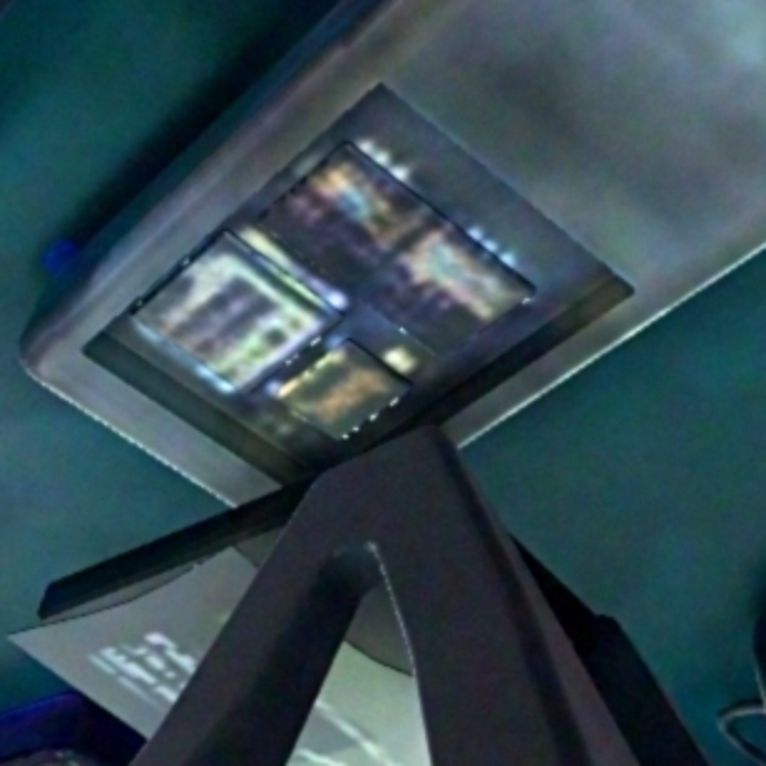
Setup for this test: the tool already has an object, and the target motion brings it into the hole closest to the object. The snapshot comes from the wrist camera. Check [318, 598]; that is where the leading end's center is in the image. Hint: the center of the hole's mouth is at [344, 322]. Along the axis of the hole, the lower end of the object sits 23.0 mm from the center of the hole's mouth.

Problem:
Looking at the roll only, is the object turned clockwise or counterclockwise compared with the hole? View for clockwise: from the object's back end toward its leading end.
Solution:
clockwise

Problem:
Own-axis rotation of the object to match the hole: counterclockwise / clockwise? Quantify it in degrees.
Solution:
counterclockwise, 10.8 degrees

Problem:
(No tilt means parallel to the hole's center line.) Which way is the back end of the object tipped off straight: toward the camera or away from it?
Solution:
The back end is tipped away from the camera.

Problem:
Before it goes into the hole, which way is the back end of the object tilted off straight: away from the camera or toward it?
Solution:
The back end is tilted 1.8° away from the camera.

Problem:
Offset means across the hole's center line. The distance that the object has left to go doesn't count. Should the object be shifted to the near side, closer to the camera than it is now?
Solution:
Yes

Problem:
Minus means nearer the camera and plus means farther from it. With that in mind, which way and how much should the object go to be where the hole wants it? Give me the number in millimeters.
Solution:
-20 mm

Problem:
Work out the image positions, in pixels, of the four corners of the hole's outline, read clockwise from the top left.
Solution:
[74, 350], [379, 78], [641, 291], [317, 509]

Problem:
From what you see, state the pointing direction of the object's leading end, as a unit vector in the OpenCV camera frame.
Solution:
[0.13, -0.70, 0.70]

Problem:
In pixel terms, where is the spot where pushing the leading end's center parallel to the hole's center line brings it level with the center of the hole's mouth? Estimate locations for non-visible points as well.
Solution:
[354, 444]
